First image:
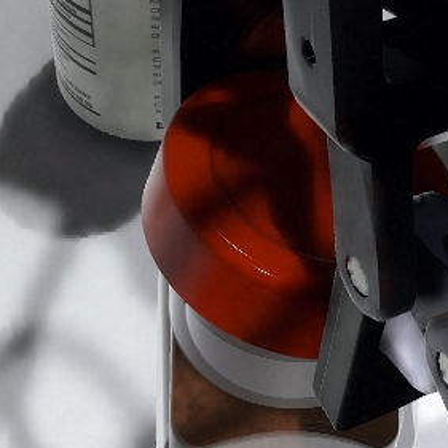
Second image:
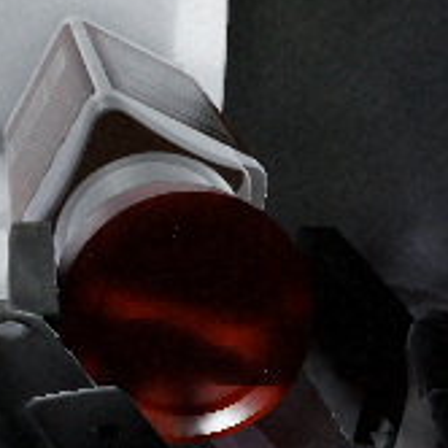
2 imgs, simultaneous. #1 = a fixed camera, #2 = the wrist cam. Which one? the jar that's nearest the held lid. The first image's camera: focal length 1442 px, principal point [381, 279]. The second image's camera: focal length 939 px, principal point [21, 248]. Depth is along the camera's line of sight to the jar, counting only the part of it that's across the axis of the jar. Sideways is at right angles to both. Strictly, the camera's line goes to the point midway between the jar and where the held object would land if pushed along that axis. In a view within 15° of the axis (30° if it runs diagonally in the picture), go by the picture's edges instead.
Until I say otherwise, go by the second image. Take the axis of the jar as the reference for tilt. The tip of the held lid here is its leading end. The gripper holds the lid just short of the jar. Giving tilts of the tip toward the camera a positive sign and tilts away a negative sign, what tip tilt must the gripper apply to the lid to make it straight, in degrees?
+14°
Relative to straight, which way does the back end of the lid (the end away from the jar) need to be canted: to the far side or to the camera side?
Far side
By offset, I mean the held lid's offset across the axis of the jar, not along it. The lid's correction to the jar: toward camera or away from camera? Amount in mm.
Toward camera, 2.2 mm.
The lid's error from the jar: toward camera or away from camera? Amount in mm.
Away from camera, 2.2 mm.
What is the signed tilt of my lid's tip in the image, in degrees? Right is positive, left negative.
-6°
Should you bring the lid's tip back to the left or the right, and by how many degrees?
The right, 6°
